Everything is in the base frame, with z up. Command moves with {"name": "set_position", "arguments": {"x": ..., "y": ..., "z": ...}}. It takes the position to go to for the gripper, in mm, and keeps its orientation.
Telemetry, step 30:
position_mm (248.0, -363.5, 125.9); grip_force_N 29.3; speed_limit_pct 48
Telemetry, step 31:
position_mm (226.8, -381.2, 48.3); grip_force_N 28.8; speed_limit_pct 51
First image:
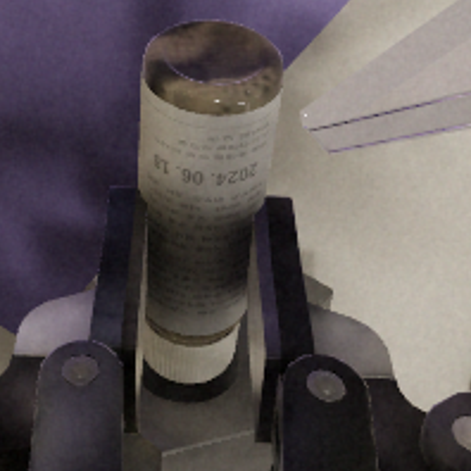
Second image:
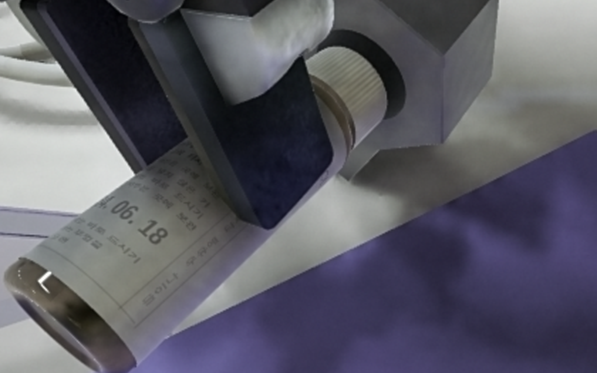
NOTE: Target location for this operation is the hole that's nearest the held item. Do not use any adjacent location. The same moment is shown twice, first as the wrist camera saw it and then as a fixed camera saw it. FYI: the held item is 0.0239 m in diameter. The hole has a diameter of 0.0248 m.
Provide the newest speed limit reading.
51%
